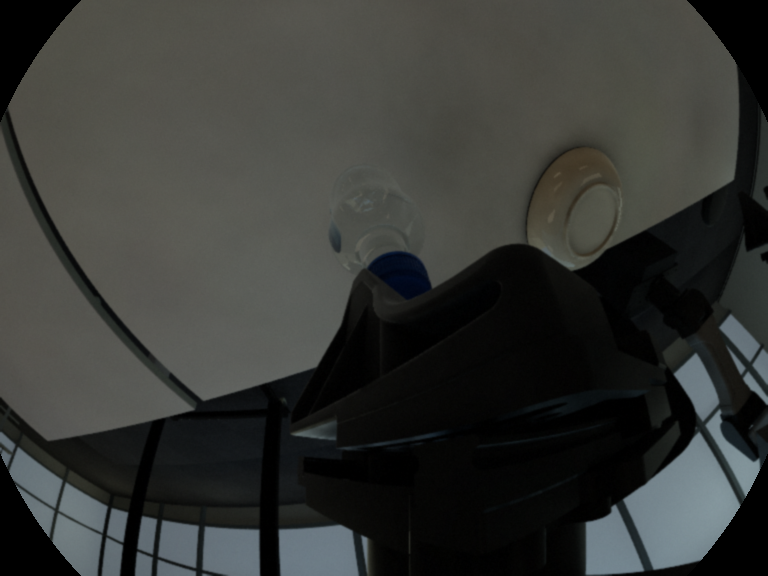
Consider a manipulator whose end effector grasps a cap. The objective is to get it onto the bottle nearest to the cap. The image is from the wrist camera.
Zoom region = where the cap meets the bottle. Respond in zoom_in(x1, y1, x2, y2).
zoom_in(320, 210, 440, 330)
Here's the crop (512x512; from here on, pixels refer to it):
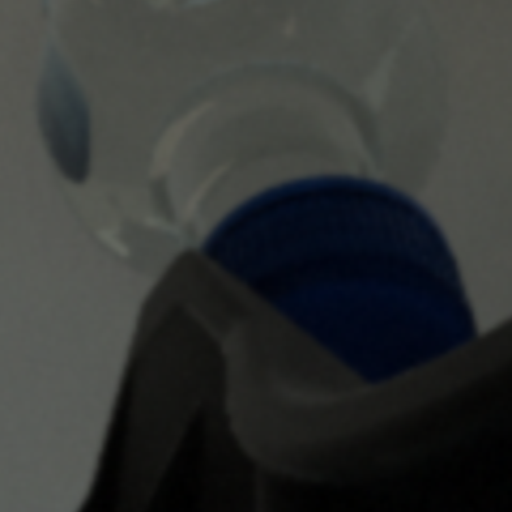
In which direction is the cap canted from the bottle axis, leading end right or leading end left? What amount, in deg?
4° right
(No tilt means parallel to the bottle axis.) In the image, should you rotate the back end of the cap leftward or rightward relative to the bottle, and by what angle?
Rightward, 4°
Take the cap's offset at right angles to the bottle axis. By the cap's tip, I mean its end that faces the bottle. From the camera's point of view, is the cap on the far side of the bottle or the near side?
The far side
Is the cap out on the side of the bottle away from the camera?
Yes
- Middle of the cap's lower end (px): [321, 288]
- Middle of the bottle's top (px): [288, 233]
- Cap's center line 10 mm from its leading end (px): [333, 342]
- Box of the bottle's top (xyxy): [182, 137, 390, 323]
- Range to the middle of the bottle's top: 15.2 cm
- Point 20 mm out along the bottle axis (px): [318, 323]
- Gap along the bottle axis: 9.2 mm
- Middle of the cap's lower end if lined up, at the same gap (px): [301, 272]
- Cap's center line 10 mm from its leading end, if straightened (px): [338, 335]
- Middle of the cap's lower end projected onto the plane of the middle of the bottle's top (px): [307, 249]
